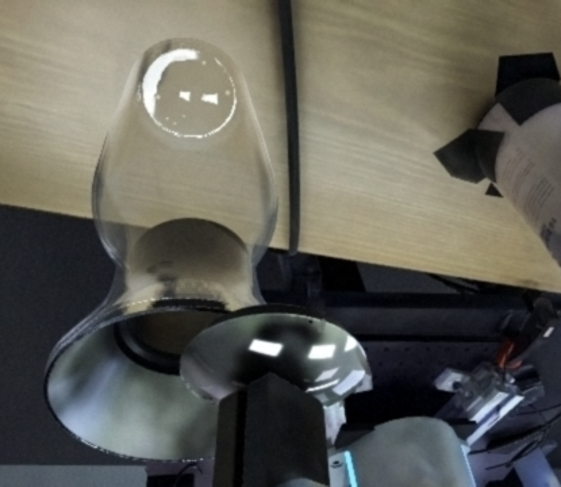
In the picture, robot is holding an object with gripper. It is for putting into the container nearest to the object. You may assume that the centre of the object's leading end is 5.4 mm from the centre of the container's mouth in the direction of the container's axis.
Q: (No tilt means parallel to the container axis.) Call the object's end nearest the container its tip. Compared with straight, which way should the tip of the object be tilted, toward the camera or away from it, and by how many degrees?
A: Away from the camera, 5°
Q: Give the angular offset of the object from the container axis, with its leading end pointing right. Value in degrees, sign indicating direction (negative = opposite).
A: 6
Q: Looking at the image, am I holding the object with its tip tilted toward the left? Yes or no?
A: No
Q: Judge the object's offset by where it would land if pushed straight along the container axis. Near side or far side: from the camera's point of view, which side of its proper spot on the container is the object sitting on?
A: Near side
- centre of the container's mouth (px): [184, 396]
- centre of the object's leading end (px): [274, 350]
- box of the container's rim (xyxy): [48, 310, 305, 460]
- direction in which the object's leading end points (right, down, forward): [-0.04, -0.68, 0.73]
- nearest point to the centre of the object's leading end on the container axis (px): [183, 411]
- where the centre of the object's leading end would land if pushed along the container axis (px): [272, 335]
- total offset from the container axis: 0.038 m
